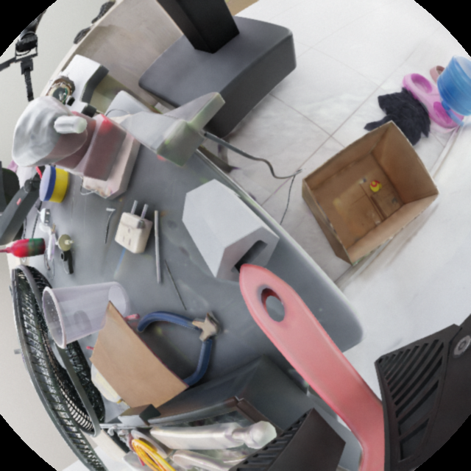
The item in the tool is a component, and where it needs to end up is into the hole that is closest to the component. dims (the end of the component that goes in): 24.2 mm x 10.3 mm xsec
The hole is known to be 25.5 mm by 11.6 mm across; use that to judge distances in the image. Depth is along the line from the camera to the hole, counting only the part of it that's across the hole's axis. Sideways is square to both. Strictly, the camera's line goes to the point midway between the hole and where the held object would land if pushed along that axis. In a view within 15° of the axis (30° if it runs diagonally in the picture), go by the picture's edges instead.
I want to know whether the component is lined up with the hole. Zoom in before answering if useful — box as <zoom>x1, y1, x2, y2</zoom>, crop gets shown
<zoom>180, 200, 360, 380</zoom>
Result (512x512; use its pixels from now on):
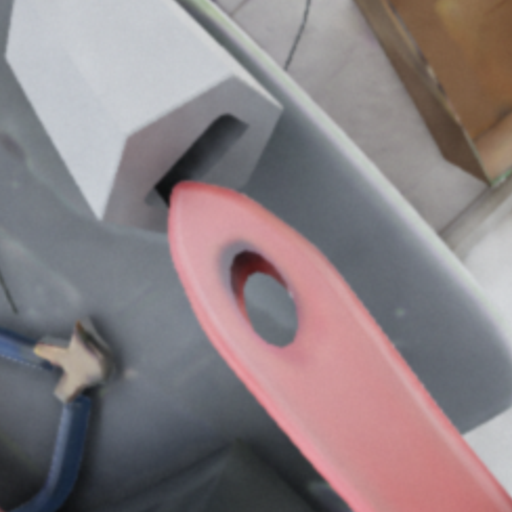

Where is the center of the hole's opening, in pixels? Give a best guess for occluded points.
x=195, y=164

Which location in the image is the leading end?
x=182, y=192

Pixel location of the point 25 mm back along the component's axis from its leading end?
x=254, y=283

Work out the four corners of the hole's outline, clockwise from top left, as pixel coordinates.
x=223, y=110, x=251, y=125, x=171, y=211, x=138, y=202

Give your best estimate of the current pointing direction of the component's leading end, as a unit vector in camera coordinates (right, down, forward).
[-0.49, -0.56, 0.67]

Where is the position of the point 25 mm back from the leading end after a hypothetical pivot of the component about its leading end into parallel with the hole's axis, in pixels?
x=253, y=287

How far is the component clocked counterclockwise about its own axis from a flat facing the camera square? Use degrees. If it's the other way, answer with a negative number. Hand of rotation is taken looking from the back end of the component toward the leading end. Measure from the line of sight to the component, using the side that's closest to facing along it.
-4

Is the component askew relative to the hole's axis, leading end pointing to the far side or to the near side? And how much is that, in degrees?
4° to the far side

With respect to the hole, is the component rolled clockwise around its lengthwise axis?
Yes

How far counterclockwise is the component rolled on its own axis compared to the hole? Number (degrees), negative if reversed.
-23

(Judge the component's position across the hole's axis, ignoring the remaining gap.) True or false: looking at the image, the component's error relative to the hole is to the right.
False

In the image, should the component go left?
No
